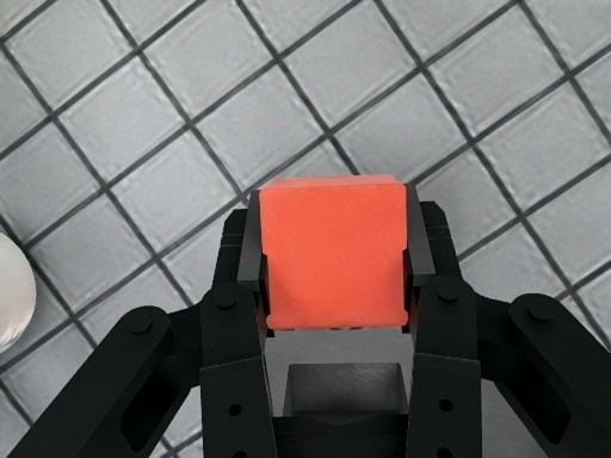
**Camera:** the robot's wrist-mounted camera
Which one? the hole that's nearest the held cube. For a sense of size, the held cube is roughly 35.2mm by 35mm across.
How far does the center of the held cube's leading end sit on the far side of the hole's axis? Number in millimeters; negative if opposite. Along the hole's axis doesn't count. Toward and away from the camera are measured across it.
0
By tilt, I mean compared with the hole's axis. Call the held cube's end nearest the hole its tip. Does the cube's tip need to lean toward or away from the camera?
It needs to lean away from the camera.
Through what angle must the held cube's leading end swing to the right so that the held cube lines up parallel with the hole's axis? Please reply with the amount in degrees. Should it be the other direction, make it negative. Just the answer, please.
0
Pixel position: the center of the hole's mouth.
(345, 397)
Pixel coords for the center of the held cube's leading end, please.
(336, 308)
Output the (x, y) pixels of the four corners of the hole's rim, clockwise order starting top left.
(289, 363), (400, 362), (415, 440), (279, 440)
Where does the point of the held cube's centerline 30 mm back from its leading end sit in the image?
(332, 201)
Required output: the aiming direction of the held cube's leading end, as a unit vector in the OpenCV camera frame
[0.04, 0.99, 0.16]
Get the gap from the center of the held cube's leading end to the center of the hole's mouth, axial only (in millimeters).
30 mm
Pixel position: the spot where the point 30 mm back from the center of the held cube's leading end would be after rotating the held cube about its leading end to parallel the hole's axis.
(333, 205)
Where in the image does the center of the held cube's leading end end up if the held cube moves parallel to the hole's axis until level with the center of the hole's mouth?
(339, 397)
